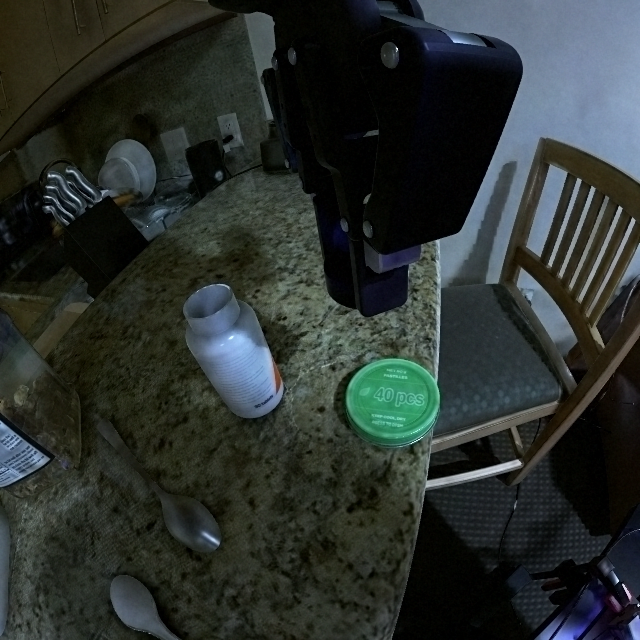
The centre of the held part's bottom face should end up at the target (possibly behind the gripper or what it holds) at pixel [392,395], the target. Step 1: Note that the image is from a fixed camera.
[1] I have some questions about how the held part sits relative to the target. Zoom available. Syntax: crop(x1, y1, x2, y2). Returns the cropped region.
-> crop(220, 190, 520, 490)
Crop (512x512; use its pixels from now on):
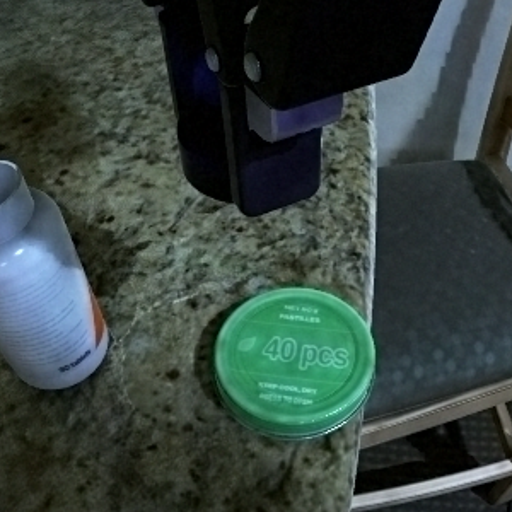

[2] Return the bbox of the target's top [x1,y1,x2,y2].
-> [213, 287, 375, 424]

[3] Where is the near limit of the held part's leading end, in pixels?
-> (250, 206)

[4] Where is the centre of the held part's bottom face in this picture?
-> (251, 158)

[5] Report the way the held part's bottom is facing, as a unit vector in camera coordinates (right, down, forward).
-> [0.15, 0.72, 0.68]

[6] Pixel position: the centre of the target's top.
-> (294, 350)

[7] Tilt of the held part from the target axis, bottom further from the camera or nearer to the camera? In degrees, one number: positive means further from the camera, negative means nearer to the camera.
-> -0.1

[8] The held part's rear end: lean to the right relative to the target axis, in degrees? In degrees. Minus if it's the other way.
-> 0.3

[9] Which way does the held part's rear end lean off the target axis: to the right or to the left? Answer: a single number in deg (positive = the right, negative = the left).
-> 0.3

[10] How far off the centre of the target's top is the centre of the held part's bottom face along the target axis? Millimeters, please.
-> 102.9 mm

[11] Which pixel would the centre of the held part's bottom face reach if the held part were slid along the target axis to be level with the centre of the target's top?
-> (262, 353)

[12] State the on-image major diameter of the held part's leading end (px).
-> 139

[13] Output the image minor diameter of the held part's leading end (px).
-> 86

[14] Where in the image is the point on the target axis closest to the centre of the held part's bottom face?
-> (298, 153)
